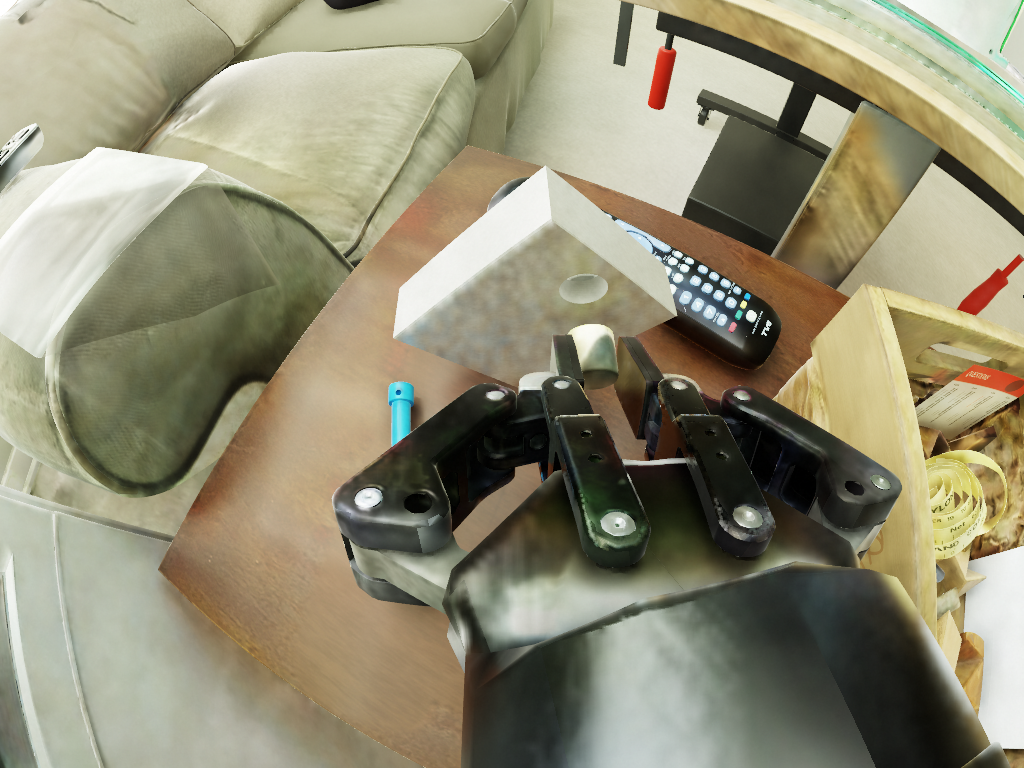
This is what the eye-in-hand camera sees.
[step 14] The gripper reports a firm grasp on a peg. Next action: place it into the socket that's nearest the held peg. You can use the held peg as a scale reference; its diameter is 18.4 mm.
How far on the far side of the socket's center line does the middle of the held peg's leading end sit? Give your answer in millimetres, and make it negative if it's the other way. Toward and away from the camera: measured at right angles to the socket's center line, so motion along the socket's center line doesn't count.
6.7

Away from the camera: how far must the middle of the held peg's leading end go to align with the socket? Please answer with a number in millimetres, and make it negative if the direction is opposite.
-6.7

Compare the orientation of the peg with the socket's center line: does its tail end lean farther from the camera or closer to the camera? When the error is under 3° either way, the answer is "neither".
neither
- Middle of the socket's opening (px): x=583, y=289
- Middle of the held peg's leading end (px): x=589, y=334
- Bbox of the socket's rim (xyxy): [559, 273, 608, 303]
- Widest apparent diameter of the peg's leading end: 47 px
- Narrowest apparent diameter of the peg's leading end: 24 px
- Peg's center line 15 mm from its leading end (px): x=593, y=369
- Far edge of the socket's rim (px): x=585, y=303
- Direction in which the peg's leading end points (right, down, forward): [-0.02, -0.91, 0.42]
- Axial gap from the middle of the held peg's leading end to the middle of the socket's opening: 17.2 mm
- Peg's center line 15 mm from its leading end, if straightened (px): x=593, y=369
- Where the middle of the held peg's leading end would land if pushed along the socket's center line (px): x=585, y=299
